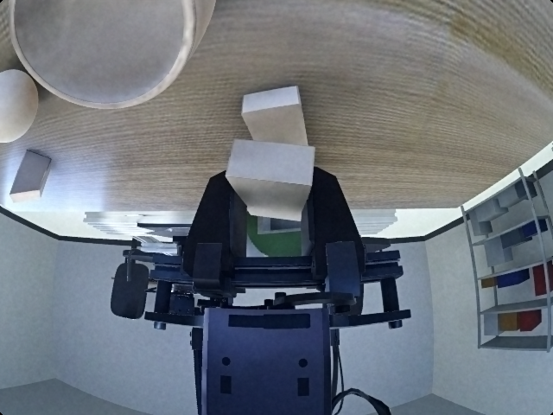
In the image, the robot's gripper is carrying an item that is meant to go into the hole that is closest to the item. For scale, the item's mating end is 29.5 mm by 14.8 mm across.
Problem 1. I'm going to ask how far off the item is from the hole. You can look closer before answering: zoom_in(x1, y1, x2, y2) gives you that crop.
zoom_in(180, 110, 350, 280)
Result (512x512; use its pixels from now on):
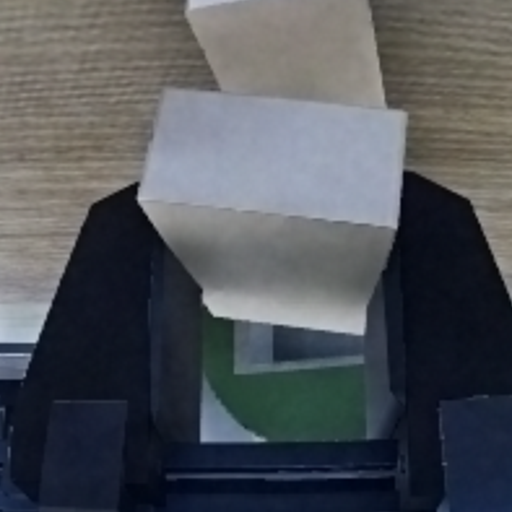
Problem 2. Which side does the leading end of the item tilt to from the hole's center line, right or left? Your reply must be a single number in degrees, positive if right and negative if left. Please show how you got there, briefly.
Leading end at (293, 288)
50 mm back along its center line: (276, 186)
If it were straight, that would be at (204, 152)
The difference has a component of 71.2 px right
At about 7.52 px/mm, that's 71.2 / 7.52 = 9.5 mm
Its rear end leans asin(9.5 / 50) = 11° that way, so its leading end points left
Answer: -11
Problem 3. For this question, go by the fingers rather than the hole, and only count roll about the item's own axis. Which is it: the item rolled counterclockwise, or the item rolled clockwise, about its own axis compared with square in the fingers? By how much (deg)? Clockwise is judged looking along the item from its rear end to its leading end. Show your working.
Across its leading end, its midline runs from (218, 279) to (369, 298)
Square in the fingers, that would run from (217, 290) to (370, 286)
So it's rolled about 9° clockwise
Answer: 9 degrees clockwise
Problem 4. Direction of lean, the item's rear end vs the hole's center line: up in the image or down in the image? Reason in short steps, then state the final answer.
Leading end at (293, 288)
50 mm back along its center line: (276, 186)
If it were straight, that would be at (204, 152)
The difference has a component of 38.4 px down in the image
At about 6.66 px/mm, that's 38.4 / 6.66 = 5.8 mm
Its rear end leans asin(5.8 / 50) = 7° that way, so its leading end points up in the image
Answer: Down
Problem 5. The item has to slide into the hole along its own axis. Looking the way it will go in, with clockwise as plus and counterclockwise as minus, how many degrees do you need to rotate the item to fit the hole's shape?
-10°
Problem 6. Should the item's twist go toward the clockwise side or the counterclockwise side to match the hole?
counterclockwise
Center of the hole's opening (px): (318, 322)
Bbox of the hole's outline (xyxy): [250, 280, 391, 364]
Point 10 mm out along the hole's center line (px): (308, 307)
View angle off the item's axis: 15 degrees
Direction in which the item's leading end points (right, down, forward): [0.05, 0.25, 0.97]
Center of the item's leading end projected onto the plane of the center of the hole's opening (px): (316, 322)
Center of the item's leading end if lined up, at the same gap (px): (296, 288)
